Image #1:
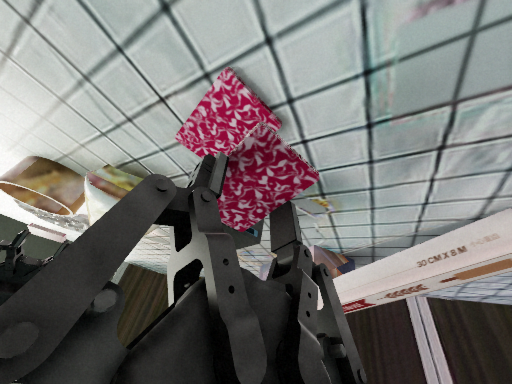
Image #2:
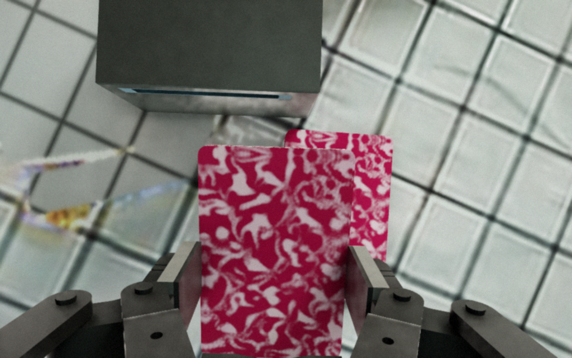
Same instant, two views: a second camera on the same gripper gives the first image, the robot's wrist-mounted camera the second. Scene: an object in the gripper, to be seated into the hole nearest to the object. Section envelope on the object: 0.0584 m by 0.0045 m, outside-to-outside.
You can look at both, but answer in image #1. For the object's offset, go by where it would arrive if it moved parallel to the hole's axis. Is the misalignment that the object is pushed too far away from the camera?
No
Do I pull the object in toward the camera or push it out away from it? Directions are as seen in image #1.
Push it out away from the camera, 33.0 mm.
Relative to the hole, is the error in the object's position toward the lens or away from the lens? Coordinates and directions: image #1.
Toward the lens
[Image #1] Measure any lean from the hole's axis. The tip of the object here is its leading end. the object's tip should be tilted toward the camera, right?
no
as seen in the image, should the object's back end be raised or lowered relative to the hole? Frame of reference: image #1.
it should be lowered.
